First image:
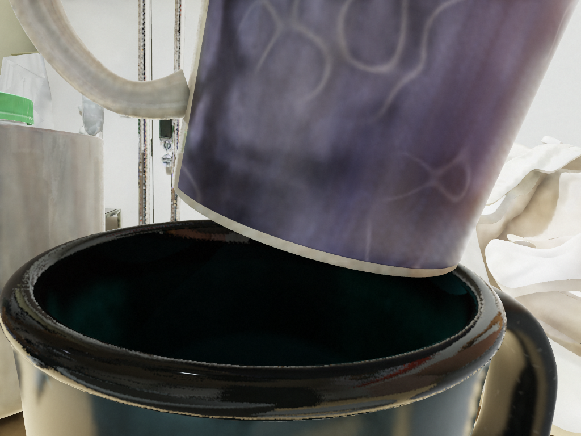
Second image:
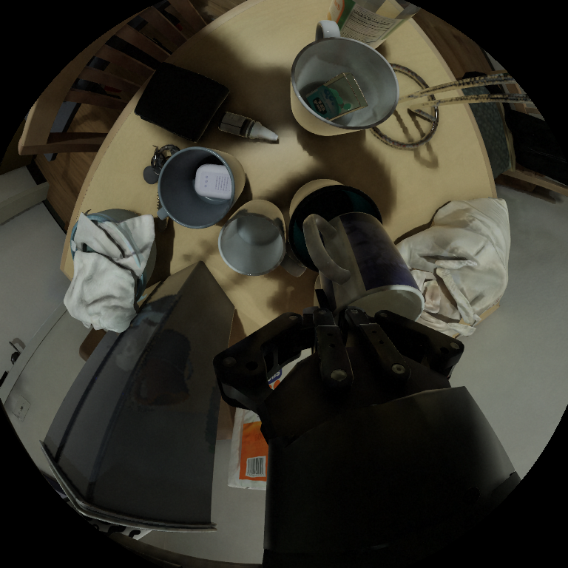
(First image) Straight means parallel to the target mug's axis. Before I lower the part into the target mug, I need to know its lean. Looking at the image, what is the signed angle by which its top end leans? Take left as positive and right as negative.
-12°
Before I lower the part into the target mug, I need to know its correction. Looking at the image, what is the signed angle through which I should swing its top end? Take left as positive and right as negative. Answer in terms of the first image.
12°
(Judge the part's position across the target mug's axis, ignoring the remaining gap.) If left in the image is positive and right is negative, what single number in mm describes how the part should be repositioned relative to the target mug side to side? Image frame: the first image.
+11 mm
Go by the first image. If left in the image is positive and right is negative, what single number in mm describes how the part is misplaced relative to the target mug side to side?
-11 mm
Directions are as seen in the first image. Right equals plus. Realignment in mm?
-11 mm
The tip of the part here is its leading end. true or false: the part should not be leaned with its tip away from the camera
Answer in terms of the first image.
true
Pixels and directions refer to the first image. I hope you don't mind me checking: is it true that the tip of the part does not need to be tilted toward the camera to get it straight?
No
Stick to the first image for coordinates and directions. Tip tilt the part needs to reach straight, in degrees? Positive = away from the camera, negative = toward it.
-6°
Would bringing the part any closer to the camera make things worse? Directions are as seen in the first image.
No
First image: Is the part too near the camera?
No
